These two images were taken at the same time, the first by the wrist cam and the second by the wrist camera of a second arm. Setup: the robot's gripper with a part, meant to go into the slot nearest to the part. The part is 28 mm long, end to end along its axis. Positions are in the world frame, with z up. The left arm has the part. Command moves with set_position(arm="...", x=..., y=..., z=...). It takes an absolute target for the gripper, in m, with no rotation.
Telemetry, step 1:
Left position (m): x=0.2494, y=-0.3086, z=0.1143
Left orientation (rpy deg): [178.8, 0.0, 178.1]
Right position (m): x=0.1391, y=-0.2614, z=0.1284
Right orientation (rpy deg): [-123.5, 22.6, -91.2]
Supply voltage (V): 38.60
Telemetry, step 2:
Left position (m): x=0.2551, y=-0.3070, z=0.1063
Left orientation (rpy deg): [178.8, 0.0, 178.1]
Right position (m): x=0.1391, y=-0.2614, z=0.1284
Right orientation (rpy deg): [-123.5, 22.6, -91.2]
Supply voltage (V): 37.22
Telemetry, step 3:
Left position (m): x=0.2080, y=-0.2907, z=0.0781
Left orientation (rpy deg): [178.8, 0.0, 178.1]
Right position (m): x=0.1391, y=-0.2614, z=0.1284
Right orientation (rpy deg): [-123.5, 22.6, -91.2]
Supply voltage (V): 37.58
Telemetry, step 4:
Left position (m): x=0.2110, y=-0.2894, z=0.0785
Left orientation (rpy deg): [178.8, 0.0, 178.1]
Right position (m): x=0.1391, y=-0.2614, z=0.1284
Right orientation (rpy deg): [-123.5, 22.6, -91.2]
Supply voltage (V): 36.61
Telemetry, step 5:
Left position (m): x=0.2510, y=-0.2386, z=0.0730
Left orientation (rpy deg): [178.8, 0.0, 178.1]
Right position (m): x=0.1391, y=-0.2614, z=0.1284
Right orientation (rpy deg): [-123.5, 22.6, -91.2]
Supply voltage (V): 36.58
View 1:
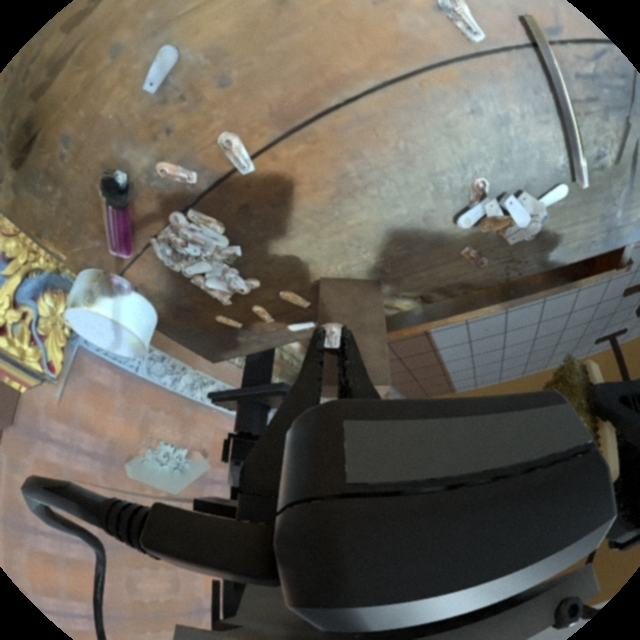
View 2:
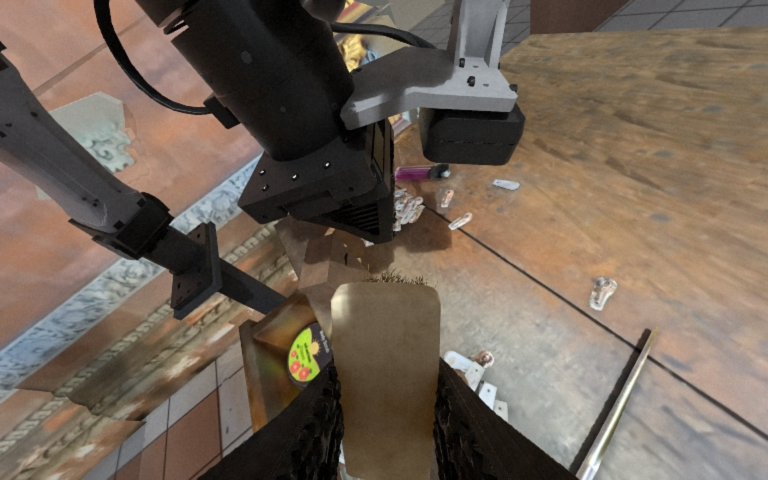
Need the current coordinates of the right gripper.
x=0.1391, y=-0.2614, z=0.1284
